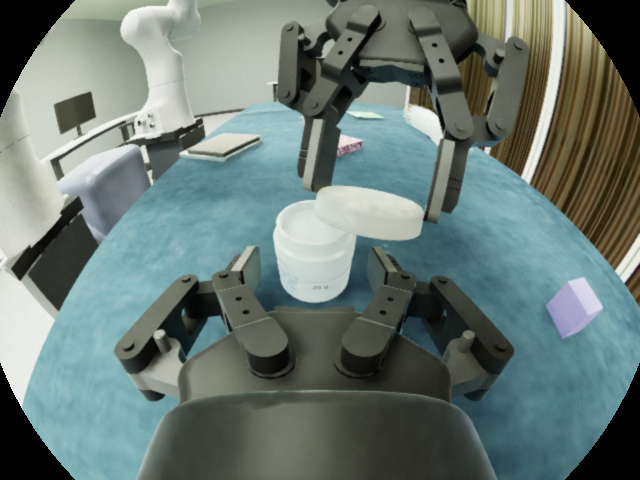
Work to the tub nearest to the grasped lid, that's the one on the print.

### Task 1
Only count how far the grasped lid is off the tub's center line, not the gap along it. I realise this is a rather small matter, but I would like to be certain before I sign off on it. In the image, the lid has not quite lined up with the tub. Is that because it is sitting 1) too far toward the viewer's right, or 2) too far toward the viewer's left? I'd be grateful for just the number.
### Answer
1
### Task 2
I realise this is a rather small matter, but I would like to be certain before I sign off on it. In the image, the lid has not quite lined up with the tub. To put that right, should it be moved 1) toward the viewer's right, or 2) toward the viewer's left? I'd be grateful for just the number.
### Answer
2
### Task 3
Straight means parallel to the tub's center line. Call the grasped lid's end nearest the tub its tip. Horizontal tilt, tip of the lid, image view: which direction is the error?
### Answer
Left
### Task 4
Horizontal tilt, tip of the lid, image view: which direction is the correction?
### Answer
Right
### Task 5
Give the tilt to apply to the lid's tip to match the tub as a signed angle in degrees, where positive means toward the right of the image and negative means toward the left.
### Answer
+4°
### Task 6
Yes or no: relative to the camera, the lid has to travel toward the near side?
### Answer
No
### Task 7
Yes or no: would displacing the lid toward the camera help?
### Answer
No
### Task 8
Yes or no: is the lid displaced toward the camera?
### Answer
Yes
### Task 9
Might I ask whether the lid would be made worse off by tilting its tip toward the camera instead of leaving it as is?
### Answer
Yes
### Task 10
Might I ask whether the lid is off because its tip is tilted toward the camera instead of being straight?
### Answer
Yes
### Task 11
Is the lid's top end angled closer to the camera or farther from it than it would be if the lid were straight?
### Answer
It's angled farther from the camera.
